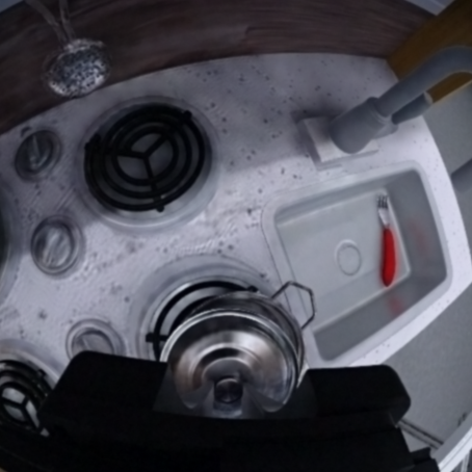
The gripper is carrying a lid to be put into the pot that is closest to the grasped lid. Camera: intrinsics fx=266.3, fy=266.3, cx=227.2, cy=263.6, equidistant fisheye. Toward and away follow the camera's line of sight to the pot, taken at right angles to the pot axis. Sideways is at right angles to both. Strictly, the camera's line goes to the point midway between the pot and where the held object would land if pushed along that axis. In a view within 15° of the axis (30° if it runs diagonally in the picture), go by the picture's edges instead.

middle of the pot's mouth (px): [241, 363]
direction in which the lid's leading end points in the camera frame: [0.02, 0.03, 1.00]
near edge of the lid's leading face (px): [193, 316]
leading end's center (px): [228, 376]
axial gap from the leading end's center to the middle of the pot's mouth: 12 mm
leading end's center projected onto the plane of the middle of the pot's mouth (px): [225, 370]

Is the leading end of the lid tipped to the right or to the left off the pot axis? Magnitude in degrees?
right, 10 degrees

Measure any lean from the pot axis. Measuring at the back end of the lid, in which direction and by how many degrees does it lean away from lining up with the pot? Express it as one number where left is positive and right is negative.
+10°
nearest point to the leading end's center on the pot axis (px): [245, 369]
